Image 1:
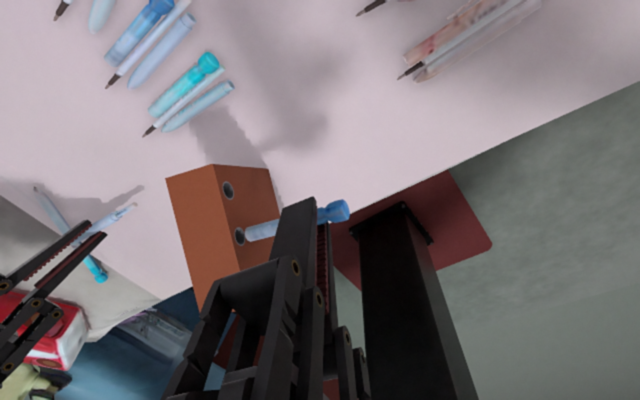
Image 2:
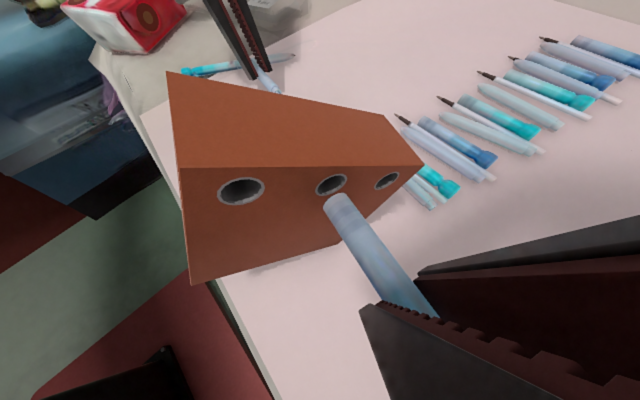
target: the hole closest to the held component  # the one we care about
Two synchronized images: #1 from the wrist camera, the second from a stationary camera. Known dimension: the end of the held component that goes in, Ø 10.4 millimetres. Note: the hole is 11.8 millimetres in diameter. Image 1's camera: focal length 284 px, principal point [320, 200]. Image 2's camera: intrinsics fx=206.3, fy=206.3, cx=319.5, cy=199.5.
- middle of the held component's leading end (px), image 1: [249, 234]
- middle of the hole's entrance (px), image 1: [240, 236]
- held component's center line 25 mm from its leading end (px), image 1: [278, 226]
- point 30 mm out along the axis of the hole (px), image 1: [277, 227]
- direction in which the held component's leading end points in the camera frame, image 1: [-0.89, 0.25, 0.37]
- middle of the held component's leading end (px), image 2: [334, 202]
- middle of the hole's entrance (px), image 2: [331, 185]
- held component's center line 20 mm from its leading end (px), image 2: [365, 245]
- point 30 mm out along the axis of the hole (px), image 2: [369, 256]
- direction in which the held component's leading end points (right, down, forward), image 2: [-0.48, -0.72, 0.50]
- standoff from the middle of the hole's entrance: 6.4 mm
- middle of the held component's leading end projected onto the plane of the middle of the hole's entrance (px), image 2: [328, 189]
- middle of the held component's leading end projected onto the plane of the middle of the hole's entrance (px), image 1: [241, 236]
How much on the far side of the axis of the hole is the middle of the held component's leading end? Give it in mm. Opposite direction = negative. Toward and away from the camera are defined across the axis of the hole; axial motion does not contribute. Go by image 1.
2.4
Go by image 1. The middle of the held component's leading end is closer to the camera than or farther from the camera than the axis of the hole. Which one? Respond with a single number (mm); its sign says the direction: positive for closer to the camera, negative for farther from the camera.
-2.4
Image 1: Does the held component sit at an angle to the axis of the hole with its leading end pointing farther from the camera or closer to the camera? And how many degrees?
8 degrees farther
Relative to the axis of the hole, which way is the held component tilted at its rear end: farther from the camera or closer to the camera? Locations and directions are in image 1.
closer
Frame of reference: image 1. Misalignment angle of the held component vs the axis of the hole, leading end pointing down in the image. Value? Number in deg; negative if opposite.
1
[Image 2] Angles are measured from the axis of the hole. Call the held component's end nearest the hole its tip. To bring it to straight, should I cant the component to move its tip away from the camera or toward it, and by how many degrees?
Tip toward the camera, 4°
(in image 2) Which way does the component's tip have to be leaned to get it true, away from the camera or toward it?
Toward
